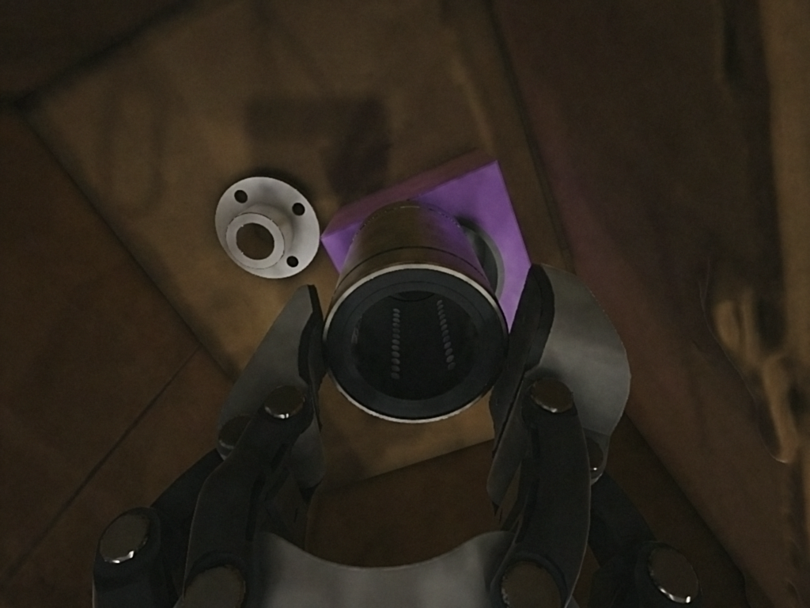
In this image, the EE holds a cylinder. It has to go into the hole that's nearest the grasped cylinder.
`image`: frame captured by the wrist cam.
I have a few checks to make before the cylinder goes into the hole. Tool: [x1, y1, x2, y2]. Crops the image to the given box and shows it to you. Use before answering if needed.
[280, 160, 580, 460]
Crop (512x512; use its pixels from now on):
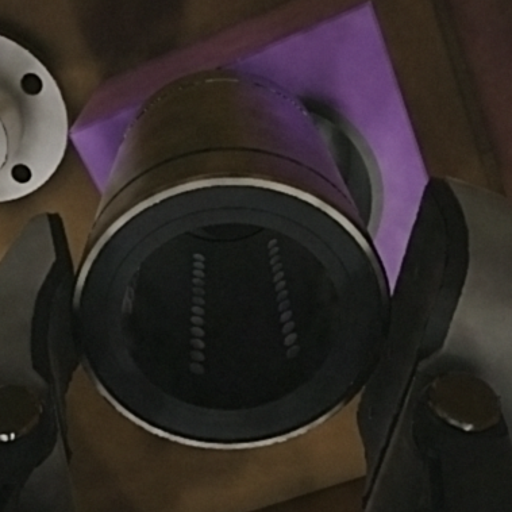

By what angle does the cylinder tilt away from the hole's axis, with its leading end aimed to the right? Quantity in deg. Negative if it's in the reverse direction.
-0.8

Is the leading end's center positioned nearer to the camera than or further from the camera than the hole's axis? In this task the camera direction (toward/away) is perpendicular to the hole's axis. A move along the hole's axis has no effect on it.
nearer

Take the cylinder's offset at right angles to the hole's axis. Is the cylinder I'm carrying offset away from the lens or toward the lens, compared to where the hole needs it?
It's offset toward the lens.

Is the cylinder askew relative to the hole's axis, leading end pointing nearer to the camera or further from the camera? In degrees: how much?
nearer, 0.1°

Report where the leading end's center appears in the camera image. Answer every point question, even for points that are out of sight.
(221, 172)

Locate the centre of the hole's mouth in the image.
(266, 207)

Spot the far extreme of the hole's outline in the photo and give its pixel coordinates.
(273, 298)

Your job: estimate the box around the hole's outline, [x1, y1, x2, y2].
[161, 104, 372, 298]

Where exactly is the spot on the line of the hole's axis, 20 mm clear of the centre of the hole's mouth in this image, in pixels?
(271, 241)

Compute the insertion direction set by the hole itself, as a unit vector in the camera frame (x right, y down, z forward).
[0.00, -0.44, 0.90]

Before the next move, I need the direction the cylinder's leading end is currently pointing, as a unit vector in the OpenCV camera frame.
[-0.01, -0.44, 0.90]

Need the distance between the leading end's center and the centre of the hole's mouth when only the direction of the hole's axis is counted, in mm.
2.2 mm

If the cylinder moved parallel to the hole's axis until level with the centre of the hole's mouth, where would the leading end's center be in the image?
(221, 169)

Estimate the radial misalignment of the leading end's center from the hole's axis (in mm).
15.2 mm
